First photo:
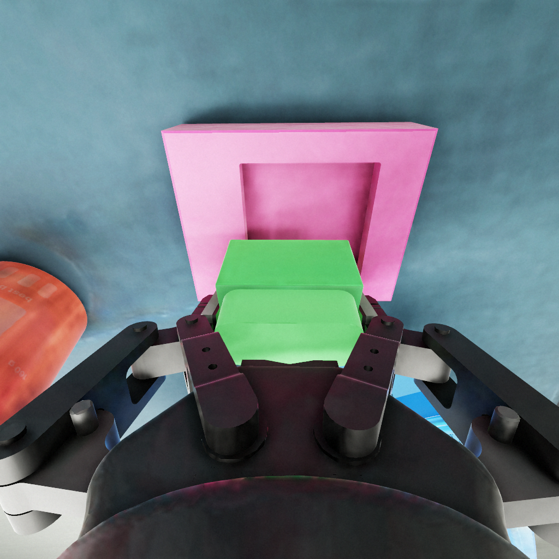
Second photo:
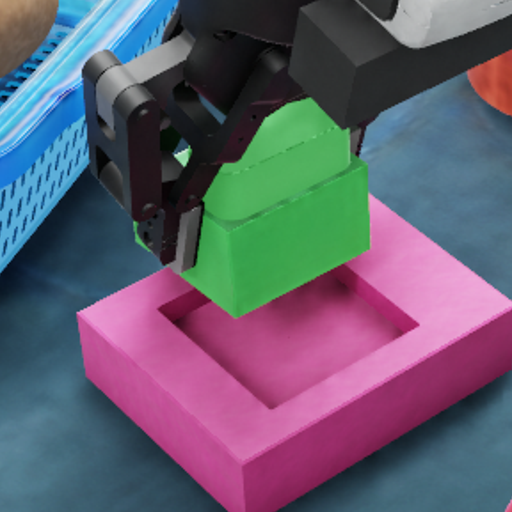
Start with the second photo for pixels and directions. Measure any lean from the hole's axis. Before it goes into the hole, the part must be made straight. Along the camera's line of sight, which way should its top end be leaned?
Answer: Toward the camera
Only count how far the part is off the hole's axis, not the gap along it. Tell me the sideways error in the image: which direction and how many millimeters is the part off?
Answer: Left, 11 mm
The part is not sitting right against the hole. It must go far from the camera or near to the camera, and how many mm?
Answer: Near to the camera, by 32 mm.
